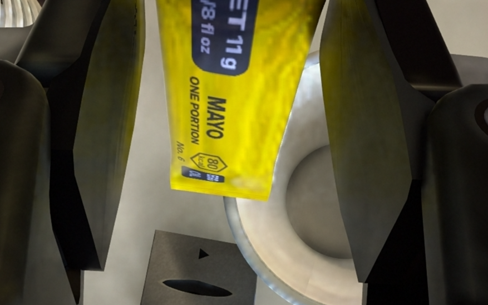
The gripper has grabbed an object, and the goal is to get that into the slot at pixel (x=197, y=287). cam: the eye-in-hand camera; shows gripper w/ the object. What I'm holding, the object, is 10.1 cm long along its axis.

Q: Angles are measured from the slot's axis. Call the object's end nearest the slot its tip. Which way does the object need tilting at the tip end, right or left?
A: Left
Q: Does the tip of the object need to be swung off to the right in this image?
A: No.
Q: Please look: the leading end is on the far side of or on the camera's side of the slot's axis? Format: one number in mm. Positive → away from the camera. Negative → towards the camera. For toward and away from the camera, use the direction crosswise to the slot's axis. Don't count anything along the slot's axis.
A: 4.0
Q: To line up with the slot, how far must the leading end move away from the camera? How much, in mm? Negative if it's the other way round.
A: -4.0
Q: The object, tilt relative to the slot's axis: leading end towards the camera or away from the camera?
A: Away
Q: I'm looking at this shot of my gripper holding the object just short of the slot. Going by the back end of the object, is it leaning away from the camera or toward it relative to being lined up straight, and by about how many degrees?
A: Toward the camera, 6.4°
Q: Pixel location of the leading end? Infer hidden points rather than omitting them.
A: (219, 194)
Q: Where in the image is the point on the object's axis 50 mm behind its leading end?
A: (228, 105)
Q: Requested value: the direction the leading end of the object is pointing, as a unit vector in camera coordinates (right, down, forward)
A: [-0.03, 0.41, 0.91]
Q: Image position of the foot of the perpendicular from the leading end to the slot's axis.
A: (227, 210)
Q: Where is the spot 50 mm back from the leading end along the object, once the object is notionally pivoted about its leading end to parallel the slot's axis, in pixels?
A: (253, 91)
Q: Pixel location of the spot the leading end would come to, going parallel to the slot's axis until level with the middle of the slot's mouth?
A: (192, 275)
